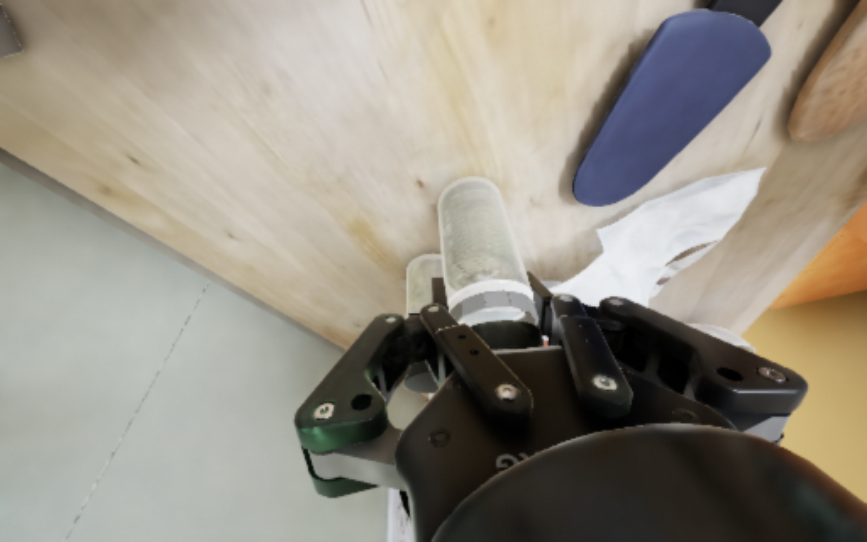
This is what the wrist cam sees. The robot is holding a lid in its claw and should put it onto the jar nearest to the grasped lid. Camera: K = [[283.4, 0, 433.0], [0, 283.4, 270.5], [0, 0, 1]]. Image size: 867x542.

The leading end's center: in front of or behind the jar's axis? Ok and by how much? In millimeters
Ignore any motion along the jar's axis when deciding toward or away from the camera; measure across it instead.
Behind, 7.8 mm
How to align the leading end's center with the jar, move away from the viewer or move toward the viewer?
Toward
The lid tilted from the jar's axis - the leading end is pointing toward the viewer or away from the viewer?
Toward
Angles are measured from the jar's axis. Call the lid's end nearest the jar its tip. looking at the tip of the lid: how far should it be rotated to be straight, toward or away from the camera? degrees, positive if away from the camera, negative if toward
+3°
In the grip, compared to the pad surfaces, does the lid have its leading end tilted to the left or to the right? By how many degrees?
Can't tell exactly from this view: somewhere between 14° left and 33° right. A closer look or another angle would help.
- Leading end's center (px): (491, 341)
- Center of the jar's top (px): (493, 329)
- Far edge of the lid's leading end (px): (495, 357)
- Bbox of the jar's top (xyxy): [451, 305, 537, 347]
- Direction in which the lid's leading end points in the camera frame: [-0.07, -0.80, 0.59]
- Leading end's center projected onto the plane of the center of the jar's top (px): (490, 336)
